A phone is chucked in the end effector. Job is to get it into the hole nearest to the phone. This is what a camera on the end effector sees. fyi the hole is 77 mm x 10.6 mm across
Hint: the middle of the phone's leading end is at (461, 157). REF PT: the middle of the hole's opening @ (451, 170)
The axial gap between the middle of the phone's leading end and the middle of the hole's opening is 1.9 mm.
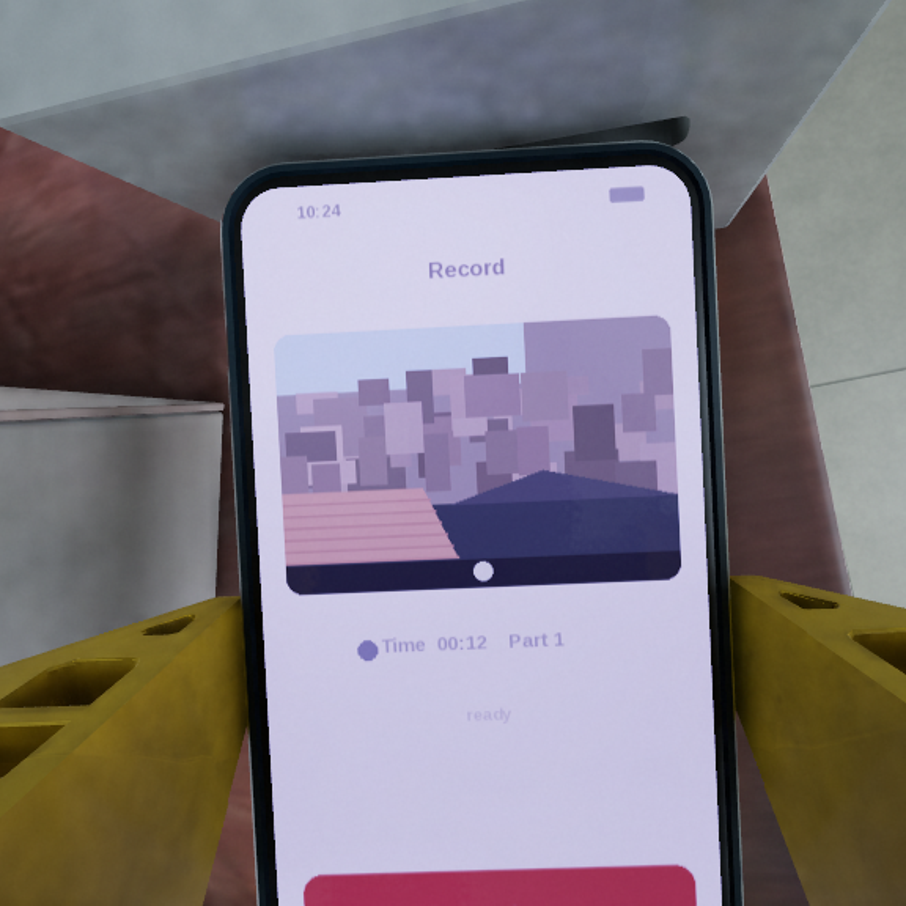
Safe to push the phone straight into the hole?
No. Turn the phone 14° counterclockwise, as seen from its tail end. Shift the phone 0.2 cm left and 0.9 cm away from the camera. Then guide it straight in.
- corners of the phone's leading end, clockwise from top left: (248, 157), (678, 132), (657, 158), (269, 180)
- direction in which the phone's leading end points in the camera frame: [-0.05, -1.00, -0.01]
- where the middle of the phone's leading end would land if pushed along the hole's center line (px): (460, 146)
